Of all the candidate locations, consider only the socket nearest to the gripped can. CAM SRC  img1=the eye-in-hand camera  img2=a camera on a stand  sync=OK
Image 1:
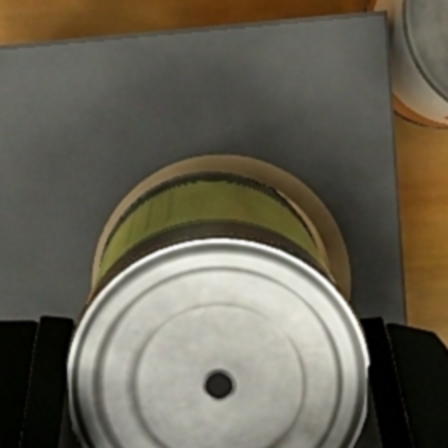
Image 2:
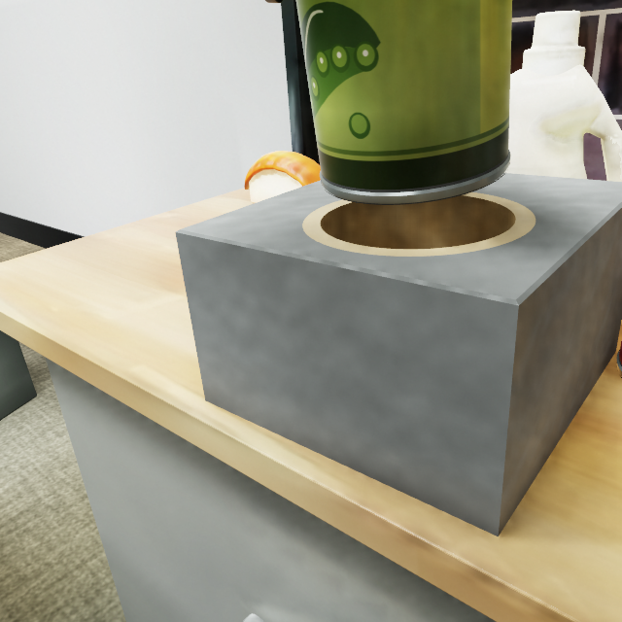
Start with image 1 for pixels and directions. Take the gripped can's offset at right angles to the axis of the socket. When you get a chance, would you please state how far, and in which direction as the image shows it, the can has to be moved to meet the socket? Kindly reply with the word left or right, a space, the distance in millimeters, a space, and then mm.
right 2 mm

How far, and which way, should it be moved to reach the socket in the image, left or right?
2 mm right

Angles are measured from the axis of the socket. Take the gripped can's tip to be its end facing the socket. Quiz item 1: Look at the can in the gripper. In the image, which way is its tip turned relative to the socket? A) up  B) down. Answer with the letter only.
A

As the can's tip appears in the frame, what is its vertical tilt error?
Tip tilted up

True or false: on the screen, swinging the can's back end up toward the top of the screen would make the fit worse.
False

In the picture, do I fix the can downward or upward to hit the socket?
Fix it downward in the picture.
